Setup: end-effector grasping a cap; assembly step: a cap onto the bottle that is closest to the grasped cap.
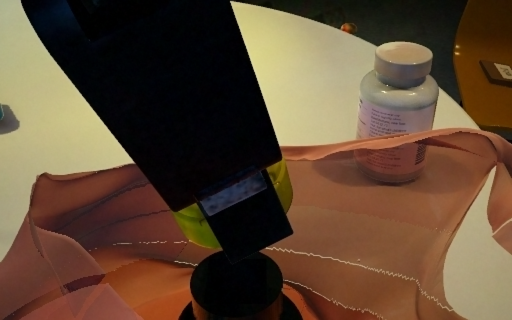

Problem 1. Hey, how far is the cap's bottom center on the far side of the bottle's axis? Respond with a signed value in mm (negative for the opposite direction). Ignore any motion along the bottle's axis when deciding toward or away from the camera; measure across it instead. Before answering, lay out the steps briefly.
Bottom at (235, 203), bottle at (236, 280)
Gap along the axis ≈ 26.5 mm
Pushed straight on, it lands at (238, 260)
Its miss has a component of 19.5 px farther from the camera
Scale that way ≈ 2.04 px/mm
Offset = 19.5 / 2.04 = 9.6 mm
=> 9.6
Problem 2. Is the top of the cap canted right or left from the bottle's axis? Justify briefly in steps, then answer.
Bottom at (235, 203)
10 mm back along its center line: (226, 181)
If it were straight, that would be at (234, 179)
The difference has a component of 7.7 px left
At about 3.07 px/mm, that's 7.7 / 3.07 = 2.5 mm
Its top leans asin(2.5 / 10) = 14° that way, so its bottom points right
=> Left
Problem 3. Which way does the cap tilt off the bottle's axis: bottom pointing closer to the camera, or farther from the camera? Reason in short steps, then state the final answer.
Bottom at (235, 203)
10 mm back along its center line: (226, 181)
If it were straight, that would be at (234, 179)
The difference has a component of 0.8 px closer to the camera
At about 1.82 px/mm, that's 0.8 / 1.82 = 0.4 mm
Its top leans asin(0.4 / 10) = 2° that way, so its bottom points farther from the camera
=> Farther
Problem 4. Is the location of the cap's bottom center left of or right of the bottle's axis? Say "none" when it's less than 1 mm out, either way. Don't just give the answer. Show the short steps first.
Bottom at (235, 203), bottle at (236, 280)
Gap along the axis ≈ 26.5 mm
Pushed straight on, it lands at (238, 260)
Its miss has a component of 3.6 px right
Scale that way ≈ 2.81 px/mm
Offset = 3.6 / 2.81 = 1.3 mm
=> Right
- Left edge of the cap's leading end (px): (179, 218)
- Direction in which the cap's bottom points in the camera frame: [0.27, 0.76, 0.59]
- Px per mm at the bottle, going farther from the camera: 2.1
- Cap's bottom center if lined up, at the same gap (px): (232, 222)
